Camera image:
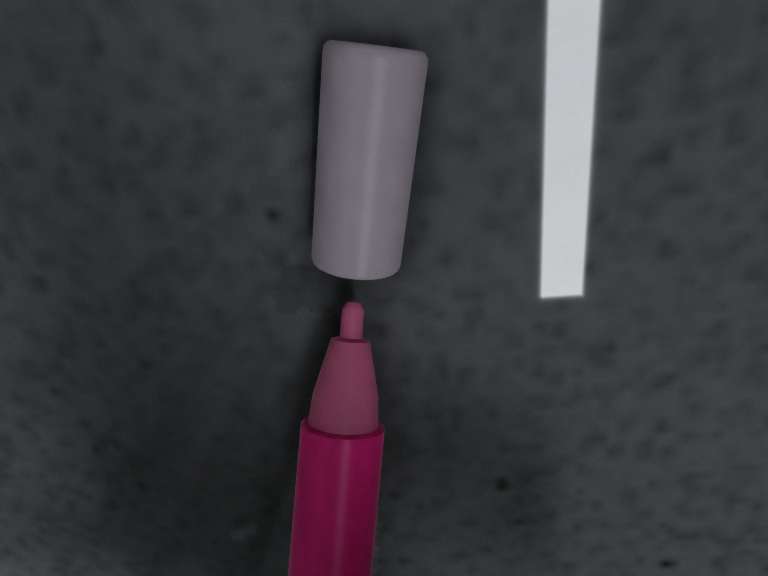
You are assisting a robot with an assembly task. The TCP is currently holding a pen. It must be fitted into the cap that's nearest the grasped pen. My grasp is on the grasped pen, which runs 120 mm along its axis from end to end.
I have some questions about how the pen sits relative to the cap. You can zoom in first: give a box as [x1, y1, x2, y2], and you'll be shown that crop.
[260, 230, 510, 480]
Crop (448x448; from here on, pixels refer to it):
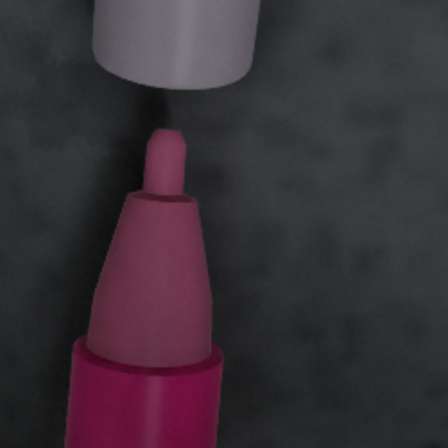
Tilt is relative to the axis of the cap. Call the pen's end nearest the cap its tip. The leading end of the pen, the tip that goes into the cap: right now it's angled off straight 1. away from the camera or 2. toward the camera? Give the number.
1
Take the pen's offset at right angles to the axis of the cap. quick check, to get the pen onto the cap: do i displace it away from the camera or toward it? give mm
away from the camera, 2.2 mm
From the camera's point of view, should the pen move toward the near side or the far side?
Toward the far side.
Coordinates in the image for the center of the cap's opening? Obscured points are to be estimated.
(172, 56)
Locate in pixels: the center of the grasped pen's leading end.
(168, 129)
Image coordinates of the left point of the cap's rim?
(101, 50)
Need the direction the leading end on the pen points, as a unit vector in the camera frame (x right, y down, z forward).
[0.09, -1.00, -0.03]
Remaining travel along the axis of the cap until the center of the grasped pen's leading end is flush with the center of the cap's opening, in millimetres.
7.2 mm
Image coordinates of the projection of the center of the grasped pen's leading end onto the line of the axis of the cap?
(166, 120)
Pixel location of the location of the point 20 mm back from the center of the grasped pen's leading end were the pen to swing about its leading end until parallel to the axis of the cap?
(153, 287)
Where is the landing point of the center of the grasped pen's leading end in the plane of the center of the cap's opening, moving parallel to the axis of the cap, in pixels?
(174, 65)
